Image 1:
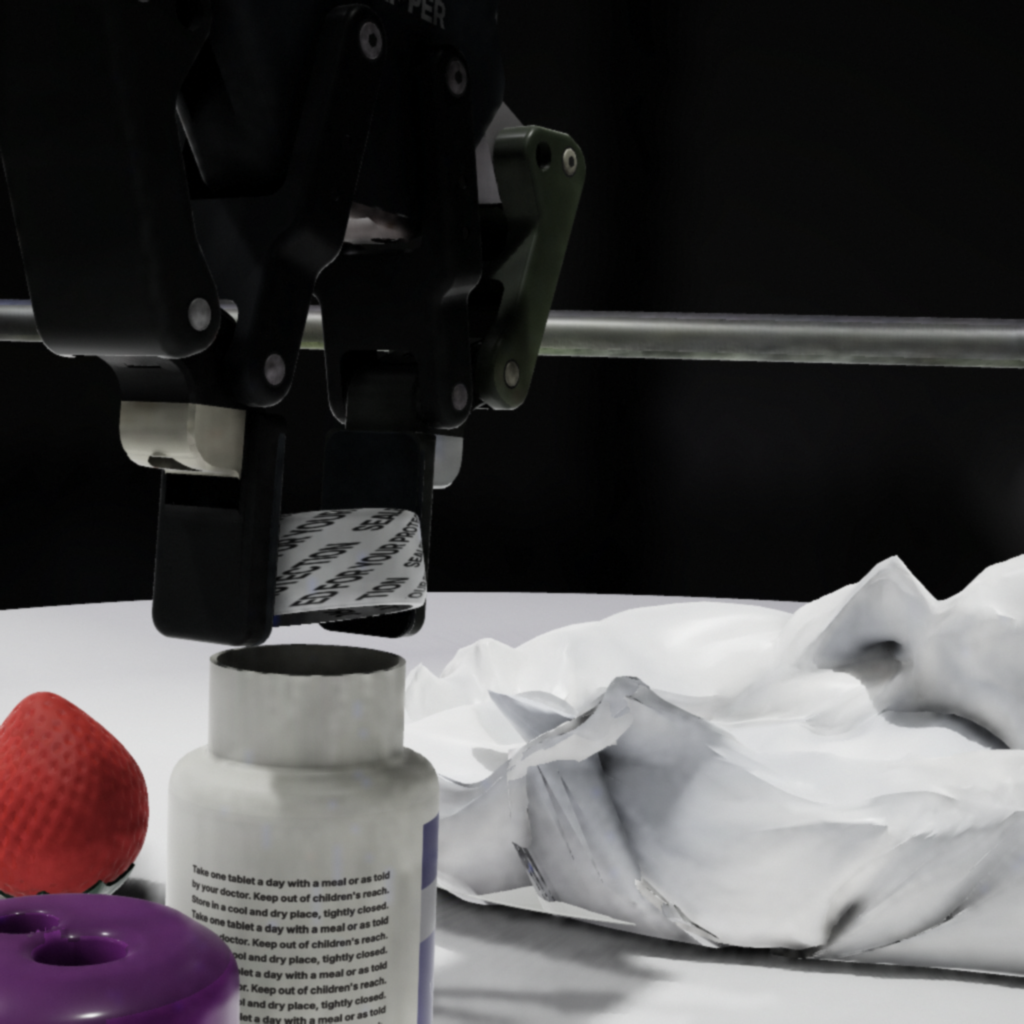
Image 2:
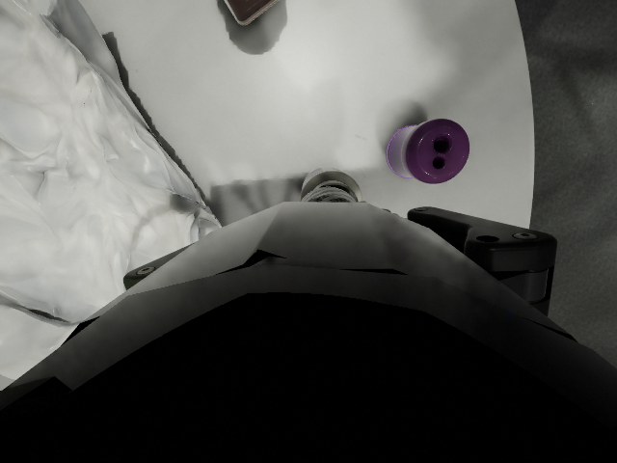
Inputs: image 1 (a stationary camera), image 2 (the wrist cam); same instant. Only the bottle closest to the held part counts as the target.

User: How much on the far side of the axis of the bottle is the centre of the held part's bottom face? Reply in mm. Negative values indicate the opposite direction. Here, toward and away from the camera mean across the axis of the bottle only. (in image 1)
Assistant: 5.2
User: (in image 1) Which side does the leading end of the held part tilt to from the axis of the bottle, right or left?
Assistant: right
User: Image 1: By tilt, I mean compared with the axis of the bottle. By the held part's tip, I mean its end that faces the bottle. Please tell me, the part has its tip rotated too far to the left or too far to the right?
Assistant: Too far to the right.
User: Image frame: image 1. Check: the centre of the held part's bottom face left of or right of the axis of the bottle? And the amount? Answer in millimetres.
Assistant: right, 1.0 mm
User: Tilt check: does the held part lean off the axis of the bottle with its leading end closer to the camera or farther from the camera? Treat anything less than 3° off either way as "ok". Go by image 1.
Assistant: closer
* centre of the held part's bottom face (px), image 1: (315, 617)
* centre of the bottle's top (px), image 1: (308, 659)
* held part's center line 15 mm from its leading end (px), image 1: (306, 532)
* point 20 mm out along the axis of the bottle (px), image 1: (311, 543)
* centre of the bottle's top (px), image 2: (333, 208)
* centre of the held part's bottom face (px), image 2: (327, 215)
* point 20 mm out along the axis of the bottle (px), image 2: (336, 214)
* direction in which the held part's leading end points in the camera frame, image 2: [0.05, -0.49, 0.87]
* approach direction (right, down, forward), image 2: [0.00, -0.27, 0.96]
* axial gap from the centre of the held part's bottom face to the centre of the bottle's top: 6.6 mm
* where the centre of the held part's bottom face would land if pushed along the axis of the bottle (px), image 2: (327, 212)
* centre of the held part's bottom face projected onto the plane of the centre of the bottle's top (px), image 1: (314, 654)
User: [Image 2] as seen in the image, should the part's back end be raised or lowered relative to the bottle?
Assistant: it should be raised.
